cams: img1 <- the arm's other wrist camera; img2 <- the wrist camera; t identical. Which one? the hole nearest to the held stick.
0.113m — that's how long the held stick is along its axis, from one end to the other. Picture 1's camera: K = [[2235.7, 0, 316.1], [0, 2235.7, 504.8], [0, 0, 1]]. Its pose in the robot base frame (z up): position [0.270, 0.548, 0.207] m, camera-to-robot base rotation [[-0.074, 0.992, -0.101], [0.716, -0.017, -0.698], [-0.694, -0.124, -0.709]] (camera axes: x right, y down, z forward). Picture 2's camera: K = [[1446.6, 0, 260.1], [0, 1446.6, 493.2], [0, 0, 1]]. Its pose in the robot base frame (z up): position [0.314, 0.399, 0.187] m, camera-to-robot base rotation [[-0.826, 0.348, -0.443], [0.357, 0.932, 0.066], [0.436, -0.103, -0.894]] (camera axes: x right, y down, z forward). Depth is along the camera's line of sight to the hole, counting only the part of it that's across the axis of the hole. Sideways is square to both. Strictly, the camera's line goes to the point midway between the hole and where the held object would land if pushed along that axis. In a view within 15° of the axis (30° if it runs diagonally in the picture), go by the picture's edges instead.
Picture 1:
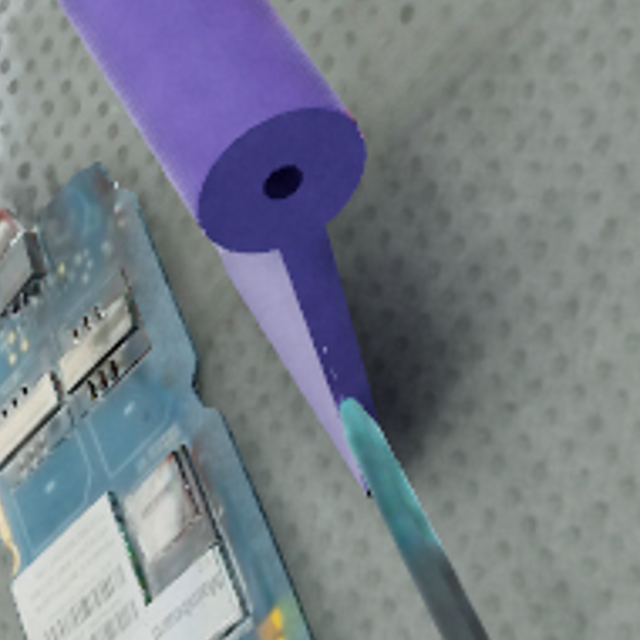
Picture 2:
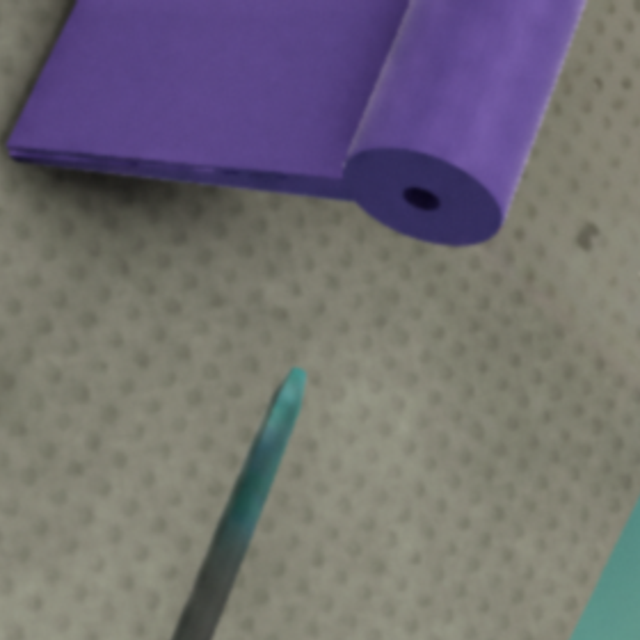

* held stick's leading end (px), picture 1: (347, 405)
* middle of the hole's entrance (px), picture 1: (283, 182)
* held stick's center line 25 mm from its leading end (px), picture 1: (444, 597)
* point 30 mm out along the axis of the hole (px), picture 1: (416, 381)
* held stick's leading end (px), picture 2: (297, 371)
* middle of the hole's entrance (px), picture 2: (421, 198)
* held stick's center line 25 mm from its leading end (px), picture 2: (214, 579)
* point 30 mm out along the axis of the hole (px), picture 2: (330, 429)
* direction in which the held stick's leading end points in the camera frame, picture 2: [0.34, -0.86, 0.38]
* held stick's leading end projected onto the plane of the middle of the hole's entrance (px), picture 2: (382, 162)
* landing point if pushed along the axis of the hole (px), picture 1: (233, 227)
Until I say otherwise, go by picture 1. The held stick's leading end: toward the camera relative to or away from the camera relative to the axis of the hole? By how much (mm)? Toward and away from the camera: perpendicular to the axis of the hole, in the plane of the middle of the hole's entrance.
away, 2 mm
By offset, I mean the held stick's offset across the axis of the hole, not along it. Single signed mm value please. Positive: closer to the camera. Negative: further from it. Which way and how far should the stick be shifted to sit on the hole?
2
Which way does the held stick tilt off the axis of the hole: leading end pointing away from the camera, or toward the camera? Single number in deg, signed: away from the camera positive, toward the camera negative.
4
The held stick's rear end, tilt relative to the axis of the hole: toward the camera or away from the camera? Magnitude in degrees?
toward, 4 deg
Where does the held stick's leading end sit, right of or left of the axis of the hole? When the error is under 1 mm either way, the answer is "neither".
left
